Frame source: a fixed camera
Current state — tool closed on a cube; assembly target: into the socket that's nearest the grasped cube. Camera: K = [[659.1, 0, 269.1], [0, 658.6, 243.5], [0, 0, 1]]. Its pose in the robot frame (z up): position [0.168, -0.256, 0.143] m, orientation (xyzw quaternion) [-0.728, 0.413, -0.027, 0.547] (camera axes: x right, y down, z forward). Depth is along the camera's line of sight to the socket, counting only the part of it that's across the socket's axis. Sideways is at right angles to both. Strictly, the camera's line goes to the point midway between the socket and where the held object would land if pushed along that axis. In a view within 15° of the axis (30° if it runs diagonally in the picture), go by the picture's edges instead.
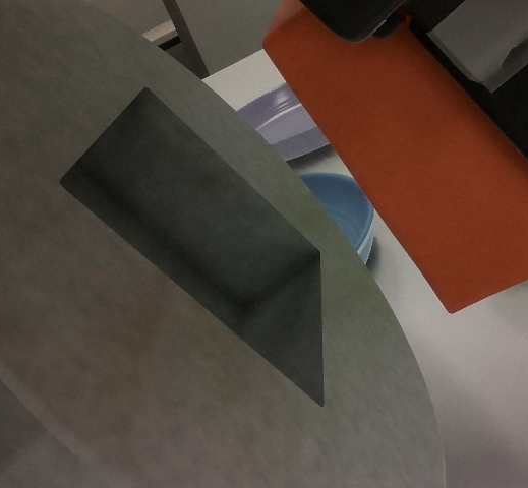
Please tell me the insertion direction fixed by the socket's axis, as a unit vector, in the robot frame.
[-0.64, 0.69, -0.35]
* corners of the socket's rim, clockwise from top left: (145, 85), (320, 251), (324, 409), (57, 182)
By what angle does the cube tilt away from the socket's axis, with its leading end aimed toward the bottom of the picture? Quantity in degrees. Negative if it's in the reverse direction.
-10
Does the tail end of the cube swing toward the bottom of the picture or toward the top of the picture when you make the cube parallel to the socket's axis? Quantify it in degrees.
up, 10°
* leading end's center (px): (363, 127)
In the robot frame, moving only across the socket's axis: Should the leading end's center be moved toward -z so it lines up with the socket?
no
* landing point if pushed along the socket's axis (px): (237, 239)
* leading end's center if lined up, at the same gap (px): (349, 112)
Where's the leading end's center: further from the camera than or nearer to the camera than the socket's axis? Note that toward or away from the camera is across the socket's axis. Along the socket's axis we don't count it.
further
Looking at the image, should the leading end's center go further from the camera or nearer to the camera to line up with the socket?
nearer
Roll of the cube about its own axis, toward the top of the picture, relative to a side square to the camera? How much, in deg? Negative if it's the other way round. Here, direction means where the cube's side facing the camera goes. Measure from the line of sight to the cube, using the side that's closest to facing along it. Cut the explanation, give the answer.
-18
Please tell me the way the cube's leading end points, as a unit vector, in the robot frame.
[-0.59, 0.78, -0.19]
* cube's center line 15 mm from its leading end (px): (427, 88)
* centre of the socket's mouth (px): (223, 226)
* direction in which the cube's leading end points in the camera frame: [-0.80, 0.45, 0.39]
